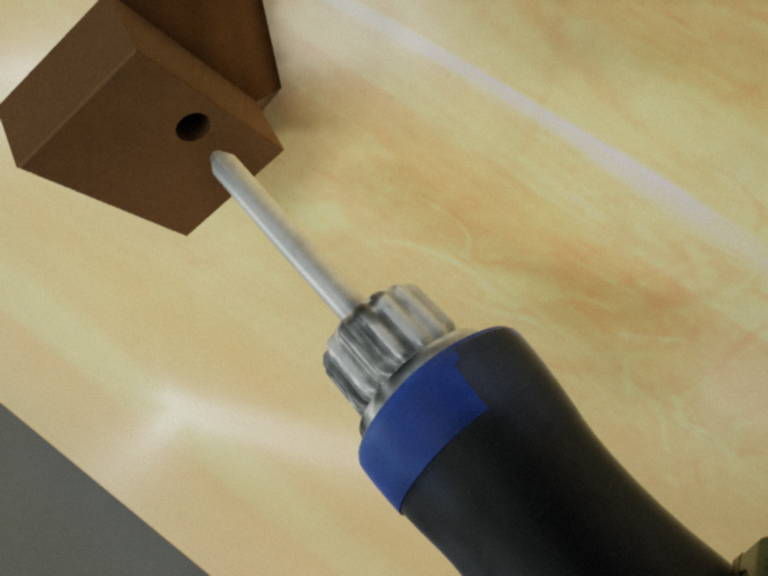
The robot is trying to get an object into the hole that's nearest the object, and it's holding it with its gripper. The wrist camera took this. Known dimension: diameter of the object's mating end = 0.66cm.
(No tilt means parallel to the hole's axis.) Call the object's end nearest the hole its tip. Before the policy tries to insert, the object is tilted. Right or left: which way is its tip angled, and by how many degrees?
Left, 9 degrees
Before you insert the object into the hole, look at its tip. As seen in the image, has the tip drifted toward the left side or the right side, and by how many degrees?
The left side, 9 degrees
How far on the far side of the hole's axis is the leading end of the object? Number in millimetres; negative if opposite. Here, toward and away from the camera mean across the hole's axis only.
-4.2
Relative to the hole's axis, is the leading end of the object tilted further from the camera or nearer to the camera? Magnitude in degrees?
further, 2°
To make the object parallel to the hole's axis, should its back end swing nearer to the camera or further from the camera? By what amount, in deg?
further, 2°
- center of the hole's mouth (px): [193, 127]
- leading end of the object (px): [216, 155]
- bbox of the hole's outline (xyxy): [175, 113, 210, 141]
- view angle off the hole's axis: 46°
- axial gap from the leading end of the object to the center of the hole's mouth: 14.6 mm
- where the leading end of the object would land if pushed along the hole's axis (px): [194, 112]
